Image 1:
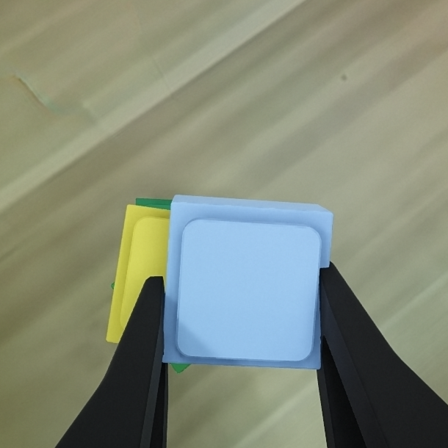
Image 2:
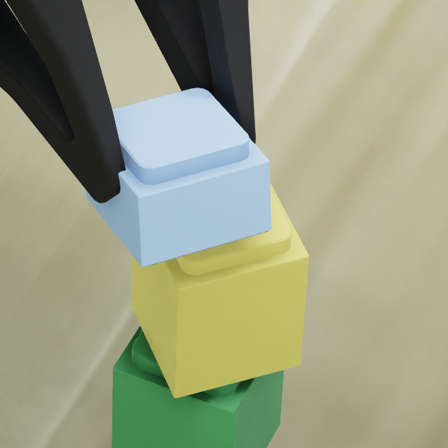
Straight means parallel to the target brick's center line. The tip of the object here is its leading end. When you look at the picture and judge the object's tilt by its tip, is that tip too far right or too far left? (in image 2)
The tip is too far right.
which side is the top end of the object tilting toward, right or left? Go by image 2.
left
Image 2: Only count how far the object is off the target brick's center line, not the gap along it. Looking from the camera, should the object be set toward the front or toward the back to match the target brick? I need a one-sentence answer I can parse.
It should be set toward the back.
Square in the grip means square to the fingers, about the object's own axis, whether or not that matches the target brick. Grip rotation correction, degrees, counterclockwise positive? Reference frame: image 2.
+6°
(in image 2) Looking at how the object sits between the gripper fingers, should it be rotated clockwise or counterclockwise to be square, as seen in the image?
Counterclockwise
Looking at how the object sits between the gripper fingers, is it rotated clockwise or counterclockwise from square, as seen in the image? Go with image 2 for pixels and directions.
Clockwise
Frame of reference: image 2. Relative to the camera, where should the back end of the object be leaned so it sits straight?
Toward the camera
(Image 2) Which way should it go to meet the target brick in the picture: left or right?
Right
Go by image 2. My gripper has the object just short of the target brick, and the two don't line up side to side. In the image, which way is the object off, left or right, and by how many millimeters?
Left, 9.7 mm
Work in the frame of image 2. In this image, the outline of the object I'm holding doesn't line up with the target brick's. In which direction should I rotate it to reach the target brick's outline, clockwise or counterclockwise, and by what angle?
Clockwise, 4°.
